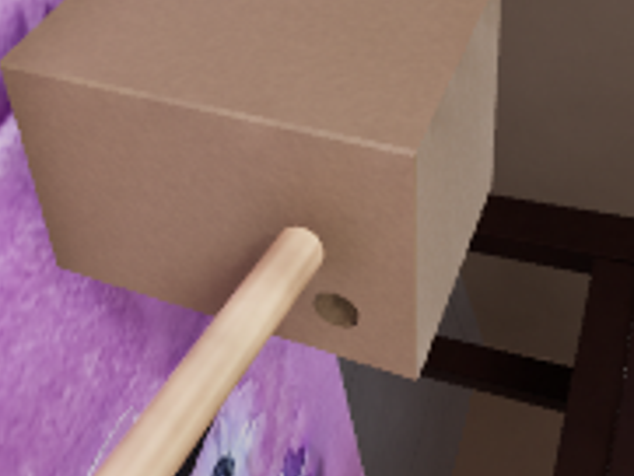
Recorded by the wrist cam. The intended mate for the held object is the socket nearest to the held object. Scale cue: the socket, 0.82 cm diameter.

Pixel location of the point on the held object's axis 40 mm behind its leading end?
[173, 422]
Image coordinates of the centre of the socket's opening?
[335, 310]
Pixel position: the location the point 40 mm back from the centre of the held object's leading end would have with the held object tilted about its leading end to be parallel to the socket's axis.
[186, 457]
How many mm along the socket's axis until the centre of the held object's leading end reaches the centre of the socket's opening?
4.3 mm
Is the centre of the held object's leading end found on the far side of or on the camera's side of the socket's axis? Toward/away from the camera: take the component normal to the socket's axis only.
camera's side
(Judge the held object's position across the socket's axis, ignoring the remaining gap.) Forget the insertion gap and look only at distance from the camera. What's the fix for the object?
Move it away from the camera.
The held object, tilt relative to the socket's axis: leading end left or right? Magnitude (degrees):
right, 5 deg
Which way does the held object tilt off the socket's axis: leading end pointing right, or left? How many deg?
right, 5 deg
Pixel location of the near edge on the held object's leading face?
[311, 229]
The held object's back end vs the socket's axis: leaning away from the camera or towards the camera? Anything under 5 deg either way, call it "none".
towards
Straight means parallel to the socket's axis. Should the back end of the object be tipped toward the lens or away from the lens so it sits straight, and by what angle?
Away from the lens, 8°
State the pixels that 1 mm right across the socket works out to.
6.1
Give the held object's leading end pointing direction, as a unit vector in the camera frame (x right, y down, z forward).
[0.48, -0.40, 0.78]
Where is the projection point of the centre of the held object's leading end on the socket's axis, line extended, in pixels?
[326, 329]
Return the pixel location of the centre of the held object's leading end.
[303, 245]
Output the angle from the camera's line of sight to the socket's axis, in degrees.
53 deg
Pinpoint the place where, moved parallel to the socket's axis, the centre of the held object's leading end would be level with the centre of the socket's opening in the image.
[313, 226]
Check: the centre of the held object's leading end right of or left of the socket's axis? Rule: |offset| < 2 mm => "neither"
left
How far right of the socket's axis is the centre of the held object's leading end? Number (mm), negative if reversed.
-9.4
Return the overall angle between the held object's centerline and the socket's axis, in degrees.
9 deg
